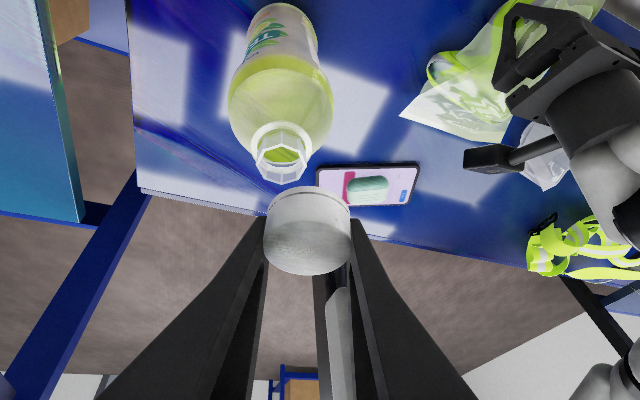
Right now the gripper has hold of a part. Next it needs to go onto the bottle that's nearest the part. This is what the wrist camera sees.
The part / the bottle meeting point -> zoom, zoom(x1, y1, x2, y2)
zoom(210, 60, 430, 280)
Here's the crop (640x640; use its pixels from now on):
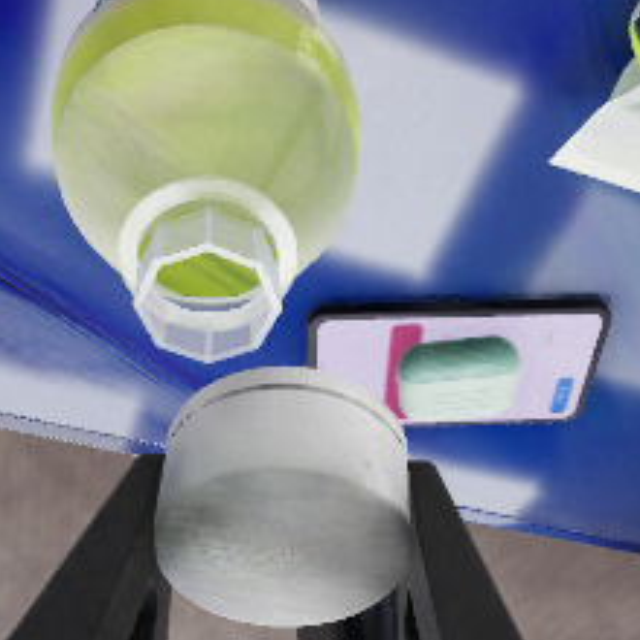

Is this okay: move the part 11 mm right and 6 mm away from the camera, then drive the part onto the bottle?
Not yet. That move goes the wrong way. Swing the part's rear end 5° right, pivoting on its leading end. Move the part 11 mm left and 6 mm away from the camera. Then guide it straight on.

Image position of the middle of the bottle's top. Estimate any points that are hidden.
(207, 306)

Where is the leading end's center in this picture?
(287, 457)

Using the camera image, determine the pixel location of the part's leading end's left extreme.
(166, 452)

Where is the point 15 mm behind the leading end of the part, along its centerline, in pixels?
(283, 551)

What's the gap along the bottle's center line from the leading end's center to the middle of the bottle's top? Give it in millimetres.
41 mm

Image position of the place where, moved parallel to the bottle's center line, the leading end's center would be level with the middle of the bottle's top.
(275, 275)

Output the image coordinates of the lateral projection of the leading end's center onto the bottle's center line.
(200, 491)
